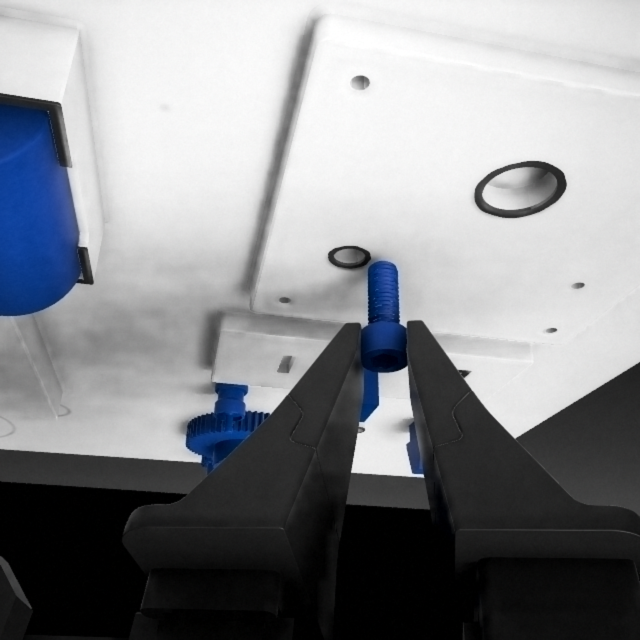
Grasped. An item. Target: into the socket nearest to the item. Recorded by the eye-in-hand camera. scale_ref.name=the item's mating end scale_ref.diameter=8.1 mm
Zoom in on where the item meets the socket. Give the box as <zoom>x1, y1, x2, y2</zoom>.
<zoom>270, 200, 460, 390</zoom>
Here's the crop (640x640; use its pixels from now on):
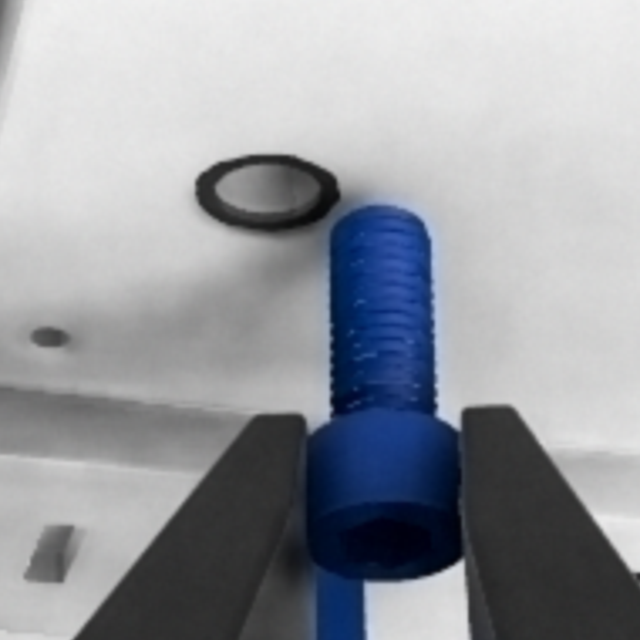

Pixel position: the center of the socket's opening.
[267, 193]

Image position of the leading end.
[379, 235]

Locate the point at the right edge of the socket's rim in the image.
[321, 191]

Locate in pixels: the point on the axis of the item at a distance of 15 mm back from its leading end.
[383, 392]

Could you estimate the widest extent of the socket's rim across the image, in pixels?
107

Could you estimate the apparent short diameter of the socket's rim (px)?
57

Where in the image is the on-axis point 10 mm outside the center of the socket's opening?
[268, 299]

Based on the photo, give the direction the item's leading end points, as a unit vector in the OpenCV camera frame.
[0.03, -0.84, 0.54]

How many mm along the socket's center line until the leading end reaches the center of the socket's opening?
5 mm

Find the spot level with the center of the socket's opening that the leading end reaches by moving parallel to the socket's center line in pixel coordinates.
[378, 185]

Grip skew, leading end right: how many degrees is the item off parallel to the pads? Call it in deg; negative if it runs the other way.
-0.8

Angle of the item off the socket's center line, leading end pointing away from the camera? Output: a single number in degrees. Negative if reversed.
+5.7

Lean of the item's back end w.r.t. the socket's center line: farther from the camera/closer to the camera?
Closer

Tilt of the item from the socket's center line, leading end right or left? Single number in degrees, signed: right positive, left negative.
+0.6

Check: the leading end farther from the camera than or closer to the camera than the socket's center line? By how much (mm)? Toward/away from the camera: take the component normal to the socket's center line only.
1 mm closer

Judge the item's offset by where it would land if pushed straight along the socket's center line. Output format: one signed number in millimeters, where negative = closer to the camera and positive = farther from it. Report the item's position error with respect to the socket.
-1
